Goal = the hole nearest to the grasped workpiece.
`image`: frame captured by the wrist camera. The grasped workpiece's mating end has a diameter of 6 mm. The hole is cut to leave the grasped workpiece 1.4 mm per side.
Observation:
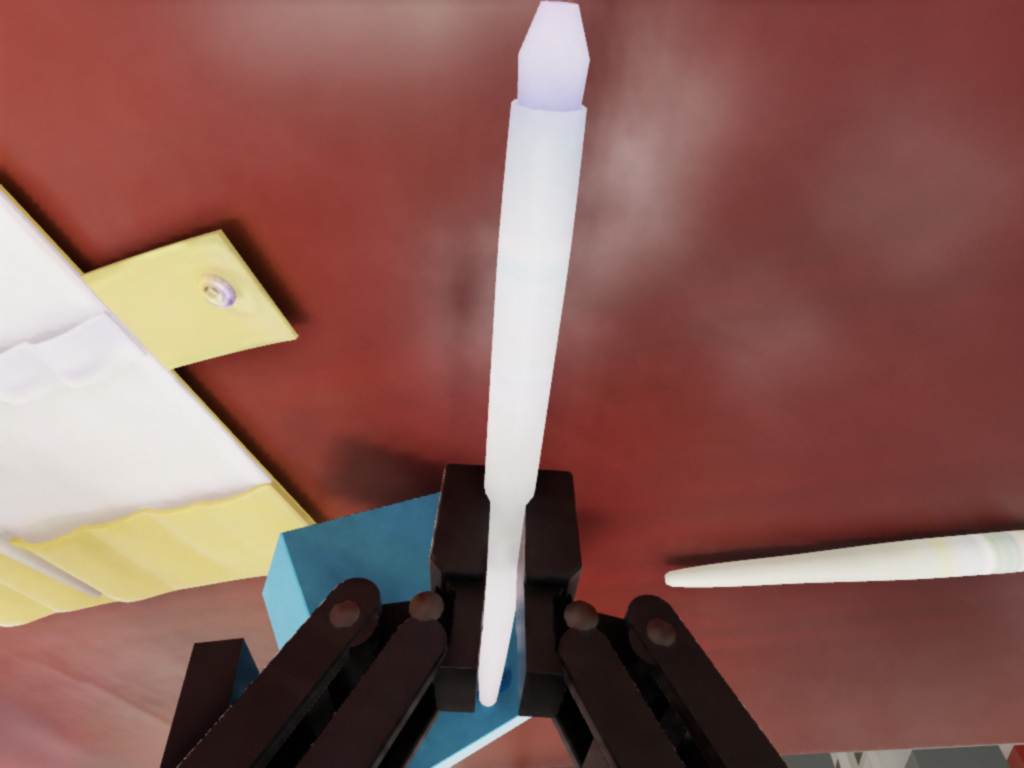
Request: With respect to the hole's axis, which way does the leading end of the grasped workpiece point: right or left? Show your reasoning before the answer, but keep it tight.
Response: Leading end at (487,699)
50 mm back along its center line: (498,593)
If it were straight, that would be at (584,611)
The difference has a component of 80.7 px left
At about 4.79 px/mm, that's 80.7 / 4.79 = 16.8 mm
Its tail end leans asin(16.8 / 50) = 20° that way, so its leading end points right
So: Right
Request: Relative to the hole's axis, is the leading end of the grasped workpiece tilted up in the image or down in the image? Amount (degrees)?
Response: Down, 2°
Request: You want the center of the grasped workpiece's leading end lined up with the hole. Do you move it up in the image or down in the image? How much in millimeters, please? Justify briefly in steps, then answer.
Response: Leading end at (487,699), hole at (496,674)
Gap along the axis ≈ 0.4 mm
Pushed straight in, it lands at (487,699)
Its miss has a component of 27.3 px down in the image
Scale that way ≈ 4.2 px/mm
Offset = 27.3 / 4.2 = 6.5 mm
So: Up, 6.5 mm
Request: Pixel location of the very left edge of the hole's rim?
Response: (479,671)
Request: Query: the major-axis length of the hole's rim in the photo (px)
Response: 37 px
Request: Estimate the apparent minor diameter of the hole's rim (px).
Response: 31 px
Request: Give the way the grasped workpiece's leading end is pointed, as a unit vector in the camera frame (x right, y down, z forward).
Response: [-0.07, 0.76, 0.65]
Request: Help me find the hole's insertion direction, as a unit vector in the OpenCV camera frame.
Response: [-0.40, 0.68, 0.61]
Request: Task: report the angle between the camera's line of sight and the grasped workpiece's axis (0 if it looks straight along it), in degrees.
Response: 21°
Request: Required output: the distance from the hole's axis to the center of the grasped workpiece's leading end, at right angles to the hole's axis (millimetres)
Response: 6.9 mm
